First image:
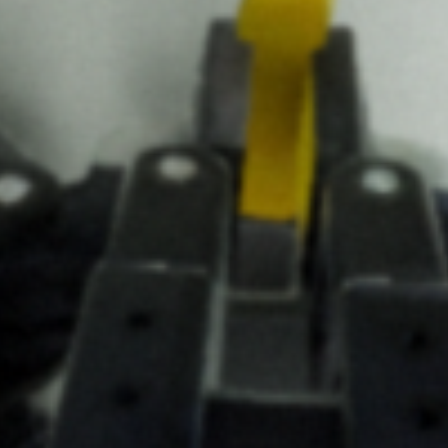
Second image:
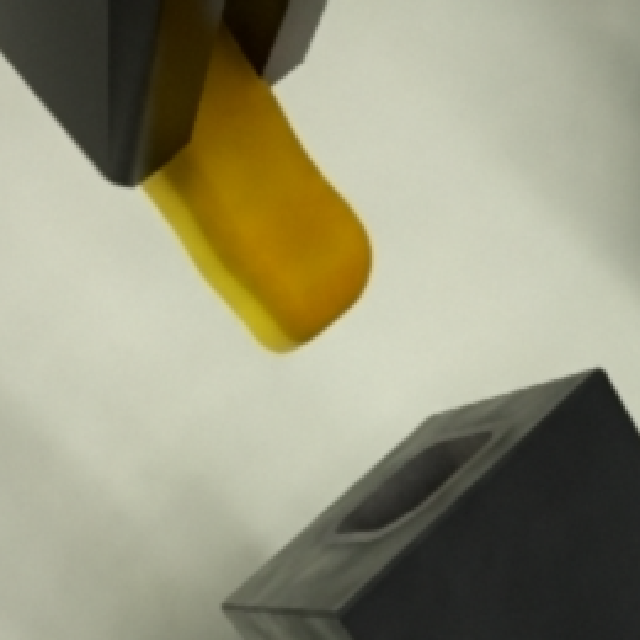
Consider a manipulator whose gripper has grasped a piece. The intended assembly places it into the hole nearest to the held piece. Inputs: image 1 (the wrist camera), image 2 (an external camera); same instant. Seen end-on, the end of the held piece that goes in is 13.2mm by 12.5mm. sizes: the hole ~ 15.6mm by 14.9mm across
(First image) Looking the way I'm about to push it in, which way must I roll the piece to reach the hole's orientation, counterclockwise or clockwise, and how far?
Counterclockwise, 9°.
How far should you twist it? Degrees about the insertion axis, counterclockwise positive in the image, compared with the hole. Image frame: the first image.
+9
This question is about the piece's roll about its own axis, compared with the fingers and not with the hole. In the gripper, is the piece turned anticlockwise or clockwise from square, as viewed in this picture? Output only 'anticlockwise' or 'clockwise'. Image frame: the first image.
clockwise
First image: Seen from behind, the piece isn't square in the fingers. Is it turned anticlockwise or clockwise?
clockwise
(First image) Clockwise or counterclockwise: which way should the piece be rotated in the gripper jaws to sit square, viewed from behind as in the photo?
Counterclockwise
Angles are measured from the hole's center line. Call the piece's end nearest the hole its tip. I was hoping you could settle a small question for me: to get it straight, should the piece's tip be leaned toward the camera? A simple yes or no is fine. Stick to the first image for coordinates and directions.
Yes
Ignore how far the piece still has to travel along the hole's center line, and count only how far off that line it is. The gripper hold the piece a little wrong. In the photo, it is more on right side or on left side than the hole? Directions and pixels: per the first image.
Right side
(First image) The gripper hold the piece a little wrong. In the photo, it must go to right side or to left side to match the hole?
Left side
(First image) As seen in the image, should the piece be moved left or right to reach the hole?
Left
